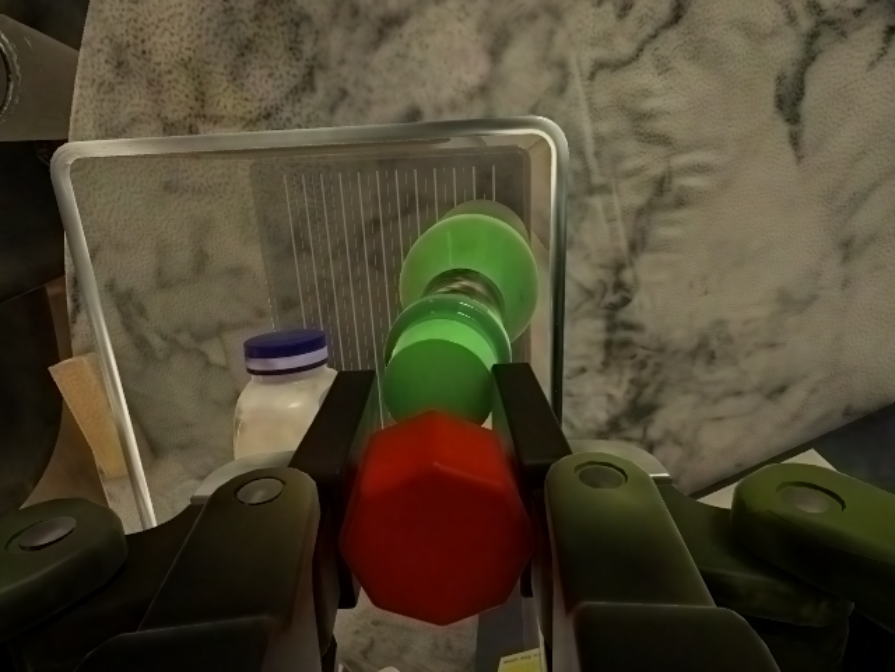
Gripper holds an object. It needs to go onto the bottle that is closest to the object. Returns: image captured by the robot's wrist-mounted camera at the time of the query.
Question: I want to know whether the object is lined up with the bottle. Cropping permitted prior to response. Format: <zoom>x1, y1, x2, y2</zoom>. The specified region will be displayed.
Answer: <zoom>320, 320, 660, 660</zoom>
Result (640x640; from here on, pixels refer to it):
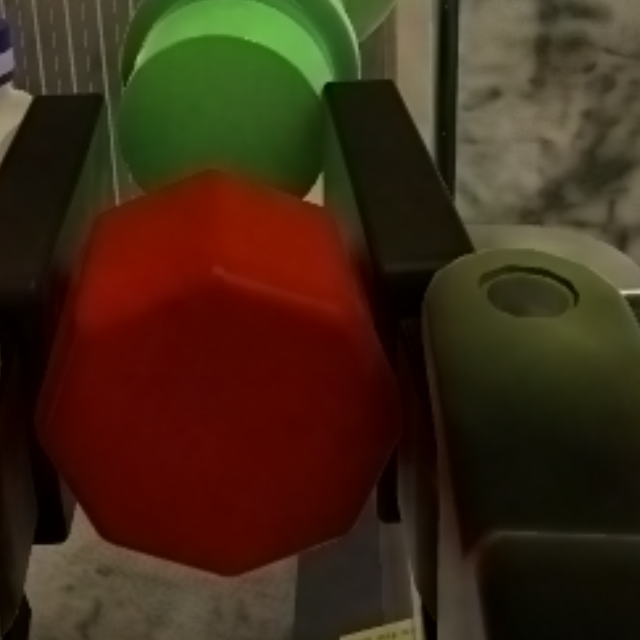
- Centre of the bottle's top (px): (221, 135)
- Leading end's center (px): (219, 317)
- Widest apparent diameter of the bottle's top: 215 px
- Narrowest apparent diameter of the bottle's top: 195 px
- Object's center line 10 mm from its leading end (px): (219, 402)
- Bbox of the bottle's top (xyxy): [116, 33, 327, 231]
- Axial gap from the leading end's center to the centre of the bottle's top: 28.2 mm
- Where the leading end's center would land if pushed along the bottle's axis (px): (253, 157)
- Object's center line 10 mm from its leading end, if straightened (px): (200, 403)
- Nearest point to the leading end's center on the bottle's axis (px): (174, 288)

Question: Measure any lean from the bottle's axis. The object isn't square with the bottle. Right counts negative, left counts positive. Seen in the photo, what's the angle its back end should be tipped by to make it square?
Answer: 7°

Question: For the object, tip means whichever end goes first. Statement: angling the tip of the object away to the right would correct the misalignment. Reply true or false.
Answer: true

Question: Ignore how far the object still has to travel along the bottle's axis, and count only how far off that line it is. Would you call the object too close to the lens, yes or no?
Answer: No

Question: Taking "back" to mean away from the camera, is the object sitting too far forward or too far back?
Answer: too far back

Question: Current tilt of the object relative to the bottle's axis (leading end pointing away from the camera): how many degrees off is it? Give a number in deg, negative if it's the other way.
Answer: 2

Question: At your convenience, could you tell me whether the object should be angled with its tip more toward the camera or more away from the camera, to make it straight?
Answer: Toward
